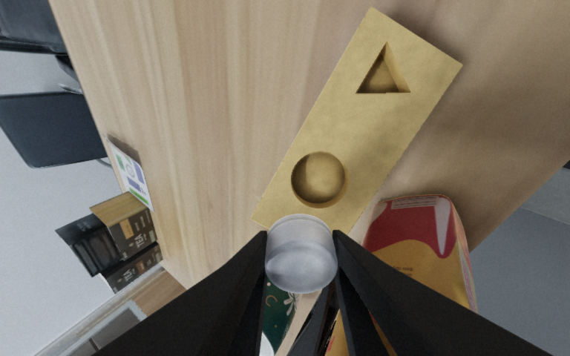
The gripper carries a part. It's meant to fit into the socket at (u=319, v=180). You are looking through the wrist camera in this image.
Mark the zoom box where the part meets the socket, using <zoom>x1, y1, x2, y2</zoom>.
<zoom>190, 130, 410, 350</zoom>
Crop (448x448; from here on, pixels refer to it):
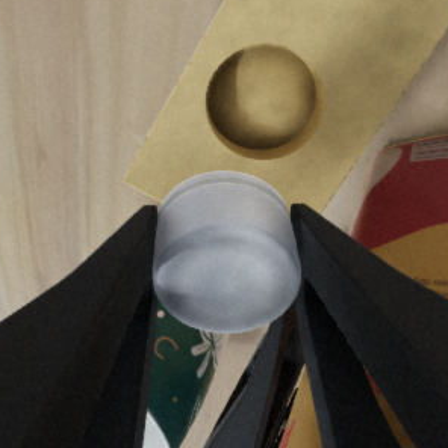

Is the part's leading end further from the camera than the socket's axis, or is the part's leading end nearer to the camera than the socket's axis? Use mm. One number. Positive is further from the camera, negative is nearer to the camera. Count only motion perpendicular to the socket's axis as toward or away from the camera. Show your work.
Leading end at x=223, y=227, socket at x=264, y=103
Gap along the axis ≈ 31.7 mm
Pushed straight in, it lands at x=219, y=175
Its miss has a component of 58.4 px further from the camera
Scale that way ≈ 3.3 px/mm
Offset = 58.4 / 3.3 = 17.7 mm
So: +17.7

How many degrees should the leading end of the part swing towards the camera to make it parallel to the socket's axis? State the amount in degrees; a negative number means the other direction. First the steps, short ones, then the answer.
If it were straight, the part would be seen about 28° from end-on
It's seen about 41° from end-on
Its rear end leans 41 - 28 = 13° further from the camera, so its leading end points nearer to the camera
So: -13

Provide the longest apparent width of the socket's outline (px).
120 px

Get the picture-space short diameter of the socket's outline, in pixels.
115 px

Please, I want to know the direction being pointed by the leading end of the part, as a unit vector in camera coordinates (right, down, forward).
[0.02, -0.40, 0.92]

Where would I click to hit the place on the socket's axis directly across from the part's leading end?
x=284, y=132
